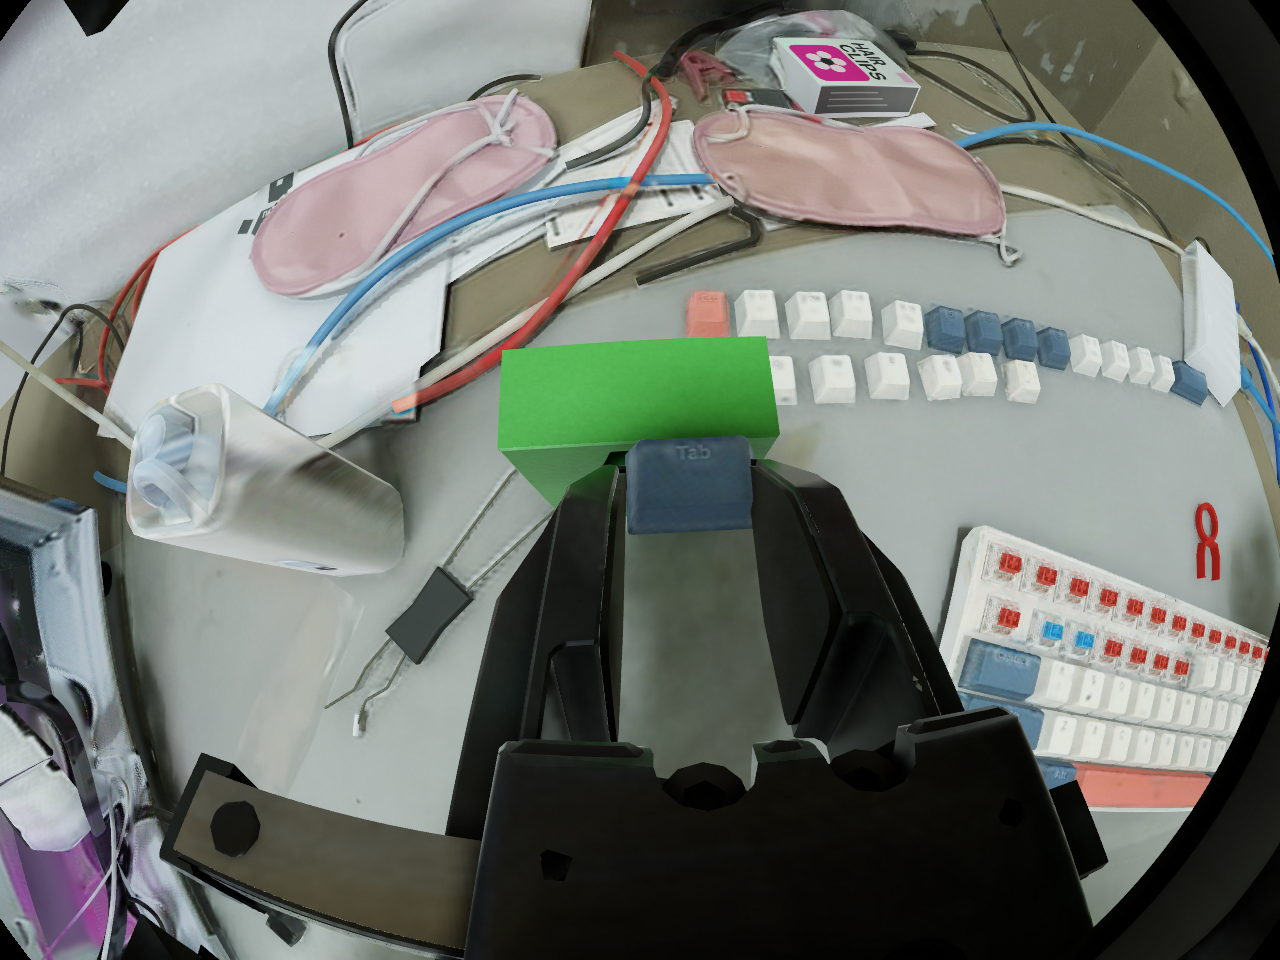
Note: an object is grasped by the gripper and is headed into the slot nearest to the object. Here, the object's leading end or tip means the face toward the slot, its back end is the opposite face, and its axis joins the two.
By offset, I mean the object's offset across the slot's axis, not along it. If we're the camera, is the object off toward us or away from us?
toward us

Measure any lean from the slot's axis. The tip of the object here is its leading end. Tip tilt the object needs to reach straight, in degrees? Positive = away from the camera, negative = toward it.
-4°

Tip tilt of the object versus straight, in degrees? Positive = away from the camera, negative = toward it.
+4°

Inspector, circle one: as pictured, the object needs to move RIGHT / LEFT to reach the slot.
Left
